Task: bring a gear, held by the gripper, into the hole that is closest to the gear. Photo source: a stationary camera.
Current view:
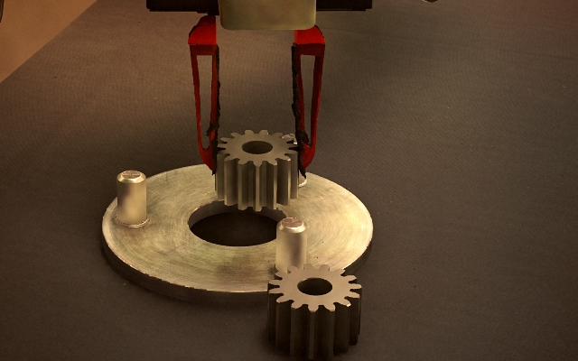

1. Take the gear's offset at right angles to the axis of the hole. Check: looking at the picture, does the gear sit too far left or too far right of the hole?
Too far right
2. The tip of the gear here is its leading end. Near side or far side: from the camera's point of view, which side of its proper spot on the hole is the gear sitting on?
Far side
